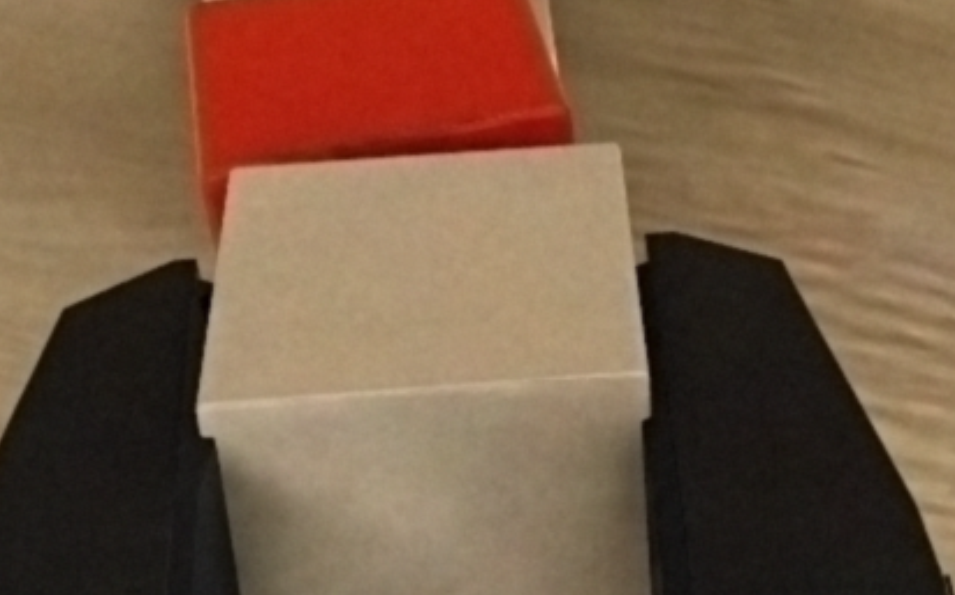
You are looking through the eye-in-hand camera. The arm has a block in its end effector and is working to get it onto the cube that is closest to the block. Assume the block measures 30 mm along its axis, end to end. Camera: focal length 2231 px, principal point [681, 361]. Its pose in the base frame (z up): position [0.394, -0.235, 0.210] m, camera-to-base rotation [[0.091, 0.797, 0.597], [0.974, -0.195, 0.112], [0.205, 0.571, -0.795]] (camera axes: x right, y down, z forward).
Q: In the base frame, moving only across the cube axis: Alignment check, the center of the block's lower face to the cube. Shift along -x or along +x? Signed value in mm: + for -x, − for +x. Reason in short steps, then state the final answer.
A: Move right ≈ -1.9 mm, along [-0.01, 1.00, 0.00]
Move to the far side ≈ 1.5 mm, along [1.00, 0.01, 0.00]
x: -1.9 × -0.01 + 1.5 × 1.0 = 1.5 mm
=> -1.5
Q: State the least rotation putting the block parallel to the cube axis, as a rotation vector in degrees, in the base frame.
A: [-7, 0, 0]
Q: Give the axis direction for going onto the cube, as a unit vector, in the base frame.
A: [0.00, 0.00, -1.00]
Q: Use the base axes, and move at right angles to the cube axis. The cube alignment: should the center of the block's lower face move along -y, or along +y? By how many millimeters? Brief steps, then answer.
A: Move right ≈ -1.9 mm, along [-0.01, 1.00, 0.00]
Move to the far side ≈ 1.5 mm, along [1.00, 0.01, 0.00]
y: -1.9 × 1.0 + 1.5 × 0.01 = -1.9 mm
=> 1.9 mm -y
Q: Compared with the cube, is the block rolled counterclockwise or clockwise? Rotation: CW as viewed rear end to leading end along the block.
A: clockwise
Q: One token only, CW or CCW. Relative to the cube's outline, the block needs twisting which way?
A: CCW
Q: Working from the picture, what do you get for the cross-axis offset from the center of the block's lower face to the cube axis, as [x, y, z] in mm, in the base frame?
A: [1.5, -1.9, 0.0]
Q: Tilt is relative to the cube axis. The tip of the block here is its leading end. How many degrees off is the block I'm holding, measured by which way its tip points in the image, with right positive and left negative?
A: 7°
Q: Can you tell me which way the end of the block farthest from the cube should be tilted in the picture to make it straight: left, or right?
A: Right
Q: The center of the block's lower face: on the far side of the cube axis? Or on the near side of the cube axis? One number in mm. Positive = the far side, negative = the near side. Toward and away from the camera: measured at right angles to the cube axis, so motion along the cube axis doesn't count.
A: -1.5
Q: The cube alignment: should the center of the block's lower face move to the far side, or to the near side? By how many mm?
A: 1.5 mm to the far side
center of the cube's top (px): [413, 291]
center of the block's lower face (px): [442, 314]
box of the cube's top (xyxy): [190, 105, 613, 464]
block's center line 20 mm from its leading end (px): [443, 472]
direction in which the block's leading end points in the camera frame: [-0.09, -0.58, 0.81]
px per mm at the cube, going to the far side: 10.2
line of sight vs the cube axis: 34 degrees
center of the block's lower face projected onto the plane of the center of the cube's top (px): [433, 271]
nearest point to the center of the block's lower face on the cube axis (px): [422, 334]
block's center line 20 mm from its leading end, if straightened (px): [476, 469]
